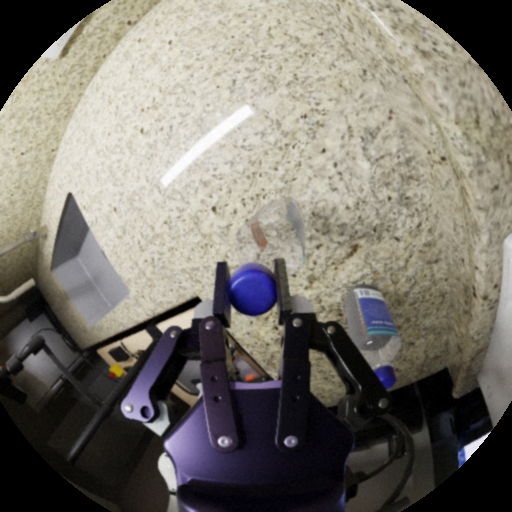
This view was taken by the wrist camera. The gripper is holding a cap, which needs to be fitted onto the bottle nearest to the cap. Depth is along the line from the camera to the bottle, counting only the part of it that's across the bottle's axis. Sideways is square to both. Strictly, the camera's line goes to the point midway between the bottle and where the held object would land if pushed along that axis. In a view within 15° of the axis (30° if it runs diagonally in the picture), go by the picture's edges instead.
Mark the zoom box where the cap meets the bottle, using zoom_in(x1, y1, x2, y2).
zoom_in(210, 220, 310, 320)
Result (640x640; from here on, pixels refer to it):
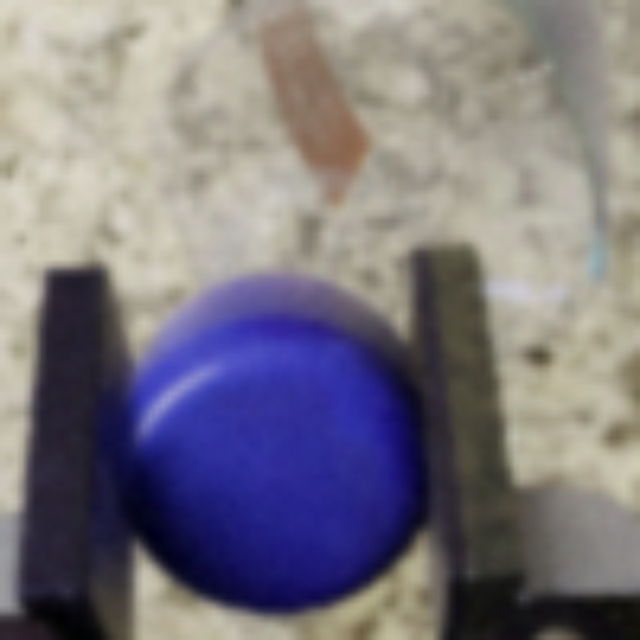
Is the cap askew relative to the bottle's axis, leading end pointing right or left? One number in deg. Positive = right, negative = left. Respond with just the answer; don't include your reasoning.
-8
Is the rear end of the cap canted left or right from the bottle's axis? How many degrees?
Right, 8°
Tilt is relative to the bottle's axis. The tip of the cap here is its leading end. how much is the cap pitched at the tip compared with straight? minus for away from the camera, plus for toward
-16°
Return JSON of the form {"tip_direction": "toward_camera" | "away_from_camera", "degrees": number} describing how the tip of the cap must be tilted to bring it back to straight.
{"tip_direction": "toward_camera", "degrees": 16}
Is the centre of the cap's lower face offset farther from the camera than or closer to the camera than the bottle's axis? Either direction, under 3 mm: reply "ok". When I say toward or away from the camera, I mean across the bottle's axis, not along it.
ok
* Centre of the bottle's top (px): [328, 301]
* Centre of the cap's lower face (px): [277, 412]
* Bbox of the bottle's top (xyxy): [211, 189, 449, 405]
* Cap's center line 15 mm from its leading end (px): [275, 470]
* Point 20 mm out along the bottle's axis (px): [290, 386]
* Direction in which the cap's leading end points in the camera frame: [0.00, -0.23, 0.97]
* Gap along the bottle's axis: 26 mm
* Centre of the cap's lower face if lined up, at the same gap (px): [276, 415]
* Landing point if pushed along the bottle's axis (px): [329, 298]
